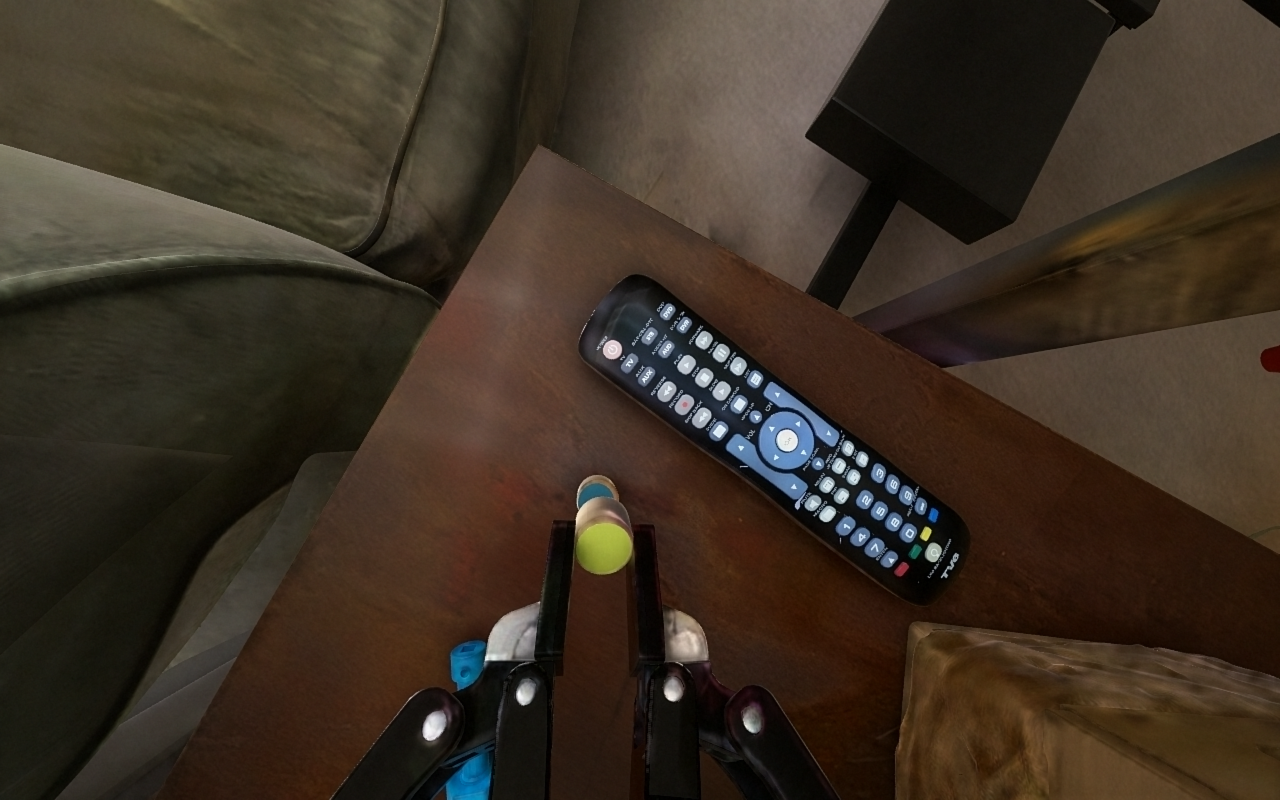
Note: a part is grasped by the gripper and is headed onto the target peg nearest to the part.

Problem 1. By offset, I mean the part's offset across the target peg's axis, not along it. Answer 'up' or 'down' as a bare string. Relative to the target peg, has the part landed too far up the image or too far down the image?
down

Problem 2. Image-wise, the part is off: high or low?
Low

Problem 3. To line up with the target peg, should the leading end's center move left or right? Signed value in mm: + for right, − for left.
-1

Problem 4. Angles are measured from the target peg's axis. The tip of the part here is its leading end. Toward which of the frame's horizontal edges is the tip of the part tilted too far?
Toward the top edge

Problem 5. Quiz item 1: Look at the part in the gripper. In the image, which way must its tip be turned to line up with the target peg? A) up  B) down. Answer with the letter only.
B
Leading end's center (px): [602, 521]
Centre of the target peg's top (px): [598, 500]
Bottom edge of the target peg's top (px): [597, 522]
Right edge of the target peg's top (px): [619, 500]
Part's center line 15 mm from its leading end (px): [603, 540]
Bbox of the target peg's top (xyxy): [576, 479, 619, 522]
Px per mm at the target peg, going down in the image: 2.4
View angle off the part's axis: 23 deg
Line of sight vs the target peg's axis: 9 deg
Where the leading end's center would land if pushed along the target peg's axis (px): [599, 504]
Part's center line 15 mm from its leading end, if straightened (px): [604, 531]
